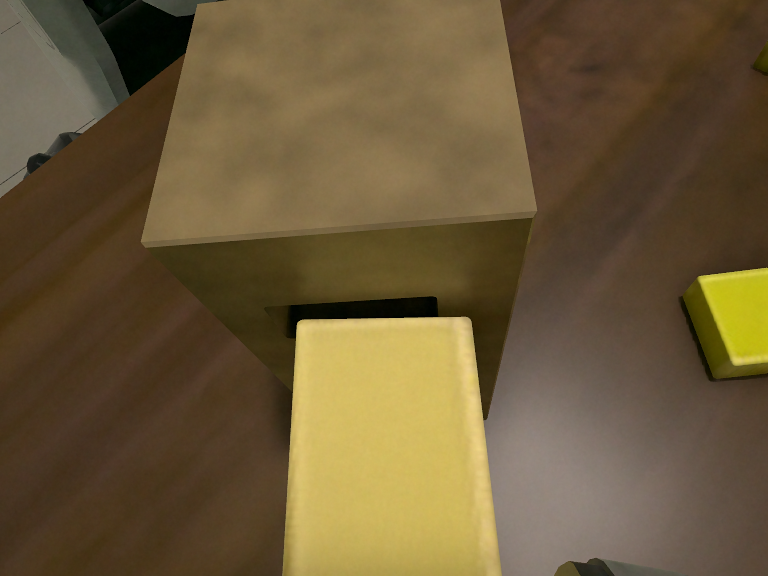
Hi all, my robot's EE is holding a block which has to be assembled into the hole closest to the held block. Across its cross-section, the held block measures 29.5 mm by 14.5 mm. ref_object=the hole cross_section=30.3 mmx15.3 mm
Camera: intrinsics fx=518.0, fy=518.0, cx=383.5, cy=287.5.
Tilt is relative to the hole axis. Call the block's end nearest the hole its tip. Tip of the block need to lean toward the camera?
Yes
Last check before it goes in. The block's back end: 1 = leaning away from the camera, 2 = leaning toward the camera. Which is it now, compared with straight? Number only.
2
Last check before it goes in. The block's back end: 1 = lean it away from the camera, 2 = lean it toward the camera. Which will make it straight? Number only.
1
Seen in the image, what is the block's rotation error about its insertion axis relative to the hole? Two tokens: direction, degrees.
clockwise 8.1
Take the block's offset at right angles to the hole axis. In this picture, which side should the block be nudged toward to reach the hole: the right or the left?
It should be nudged toward the left.
